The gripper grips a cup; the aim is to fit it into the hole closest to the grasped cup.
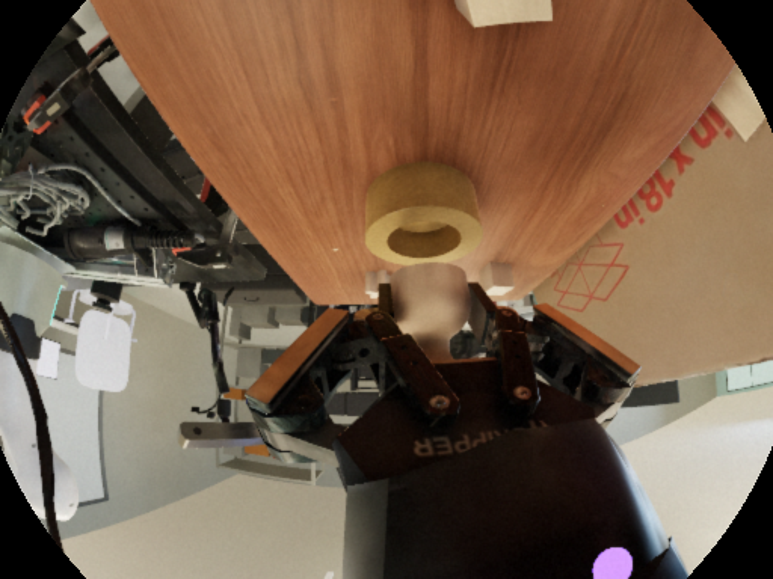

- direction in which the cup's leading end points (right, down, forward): [-0.01, -0.94, 0.34]
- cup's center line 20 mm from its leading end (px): x=430, y=310
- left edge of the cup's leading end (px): x=389, y=281
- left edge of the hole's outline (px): x=387, y=244
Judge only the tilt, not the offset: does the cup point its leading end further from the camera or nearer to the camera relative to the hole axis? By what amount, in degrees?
0.1 degrees further
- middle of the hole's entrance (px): x=424, y=241
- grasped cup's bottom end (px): x=427, y=278
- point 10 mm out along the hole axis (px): x=425, y=254
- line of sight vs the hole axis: 60.8 degrees
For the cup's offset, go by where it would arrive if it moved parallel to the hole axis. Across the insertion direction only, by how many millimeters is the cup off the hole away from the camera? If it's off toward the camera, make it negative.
-12.4 mm
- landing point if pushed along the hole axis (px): x=424, y=232
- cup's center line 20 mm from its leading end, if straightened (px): x=429, y=310
